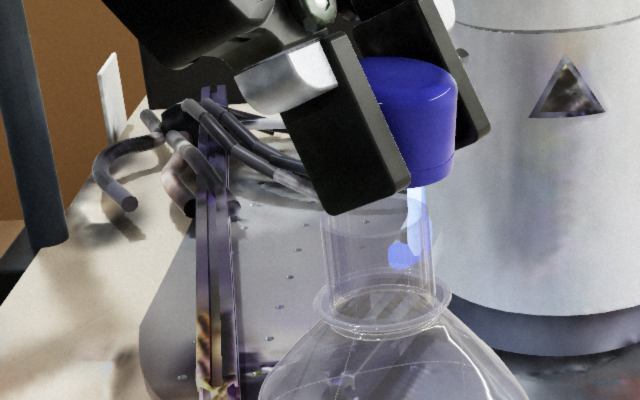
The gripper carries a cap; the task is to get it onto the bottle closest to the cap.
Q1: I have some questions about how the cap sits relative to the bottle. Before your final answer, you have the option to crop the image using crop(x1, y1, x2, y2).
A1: crop(240, 20, 510, 290)
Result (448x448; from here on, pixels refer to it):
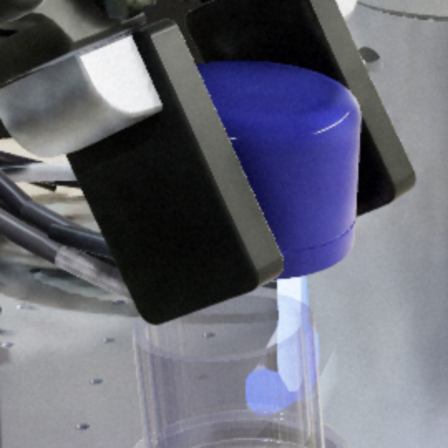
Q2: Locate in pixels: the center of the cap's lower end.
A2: [243, 236]
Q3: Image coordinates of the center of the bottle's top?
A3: [223, 324]
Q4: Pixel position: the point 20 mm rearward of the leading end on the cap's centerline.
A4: [250, 103]
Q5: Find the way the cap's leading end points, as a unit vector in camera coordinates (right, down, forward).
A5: [-0.03, 0.91, 0.42]
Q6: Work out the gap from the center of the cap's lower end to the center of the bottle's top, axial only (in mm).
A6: 7.7 mm
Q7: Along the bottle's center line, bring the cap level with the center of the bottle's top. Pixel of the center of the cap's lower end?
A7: [248, 287]
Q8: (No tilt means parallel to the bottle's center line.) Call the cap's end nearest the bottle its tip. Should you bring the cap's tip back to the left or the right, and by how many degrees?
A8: The right, 7°
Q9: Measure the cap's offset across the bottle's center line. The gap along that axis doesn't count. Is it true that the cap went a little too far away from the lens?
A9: Yes
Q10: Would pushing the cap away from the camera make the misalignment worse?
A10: Yes
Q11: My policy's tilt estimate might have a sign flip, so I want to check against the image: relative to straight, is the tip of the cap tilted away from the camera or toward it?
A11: The tip is tilted away from the camera.
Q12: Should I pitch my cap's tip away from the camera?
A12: No.
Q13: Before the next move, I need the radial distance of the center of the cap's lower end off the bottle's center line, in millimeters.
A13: 13.7 mm
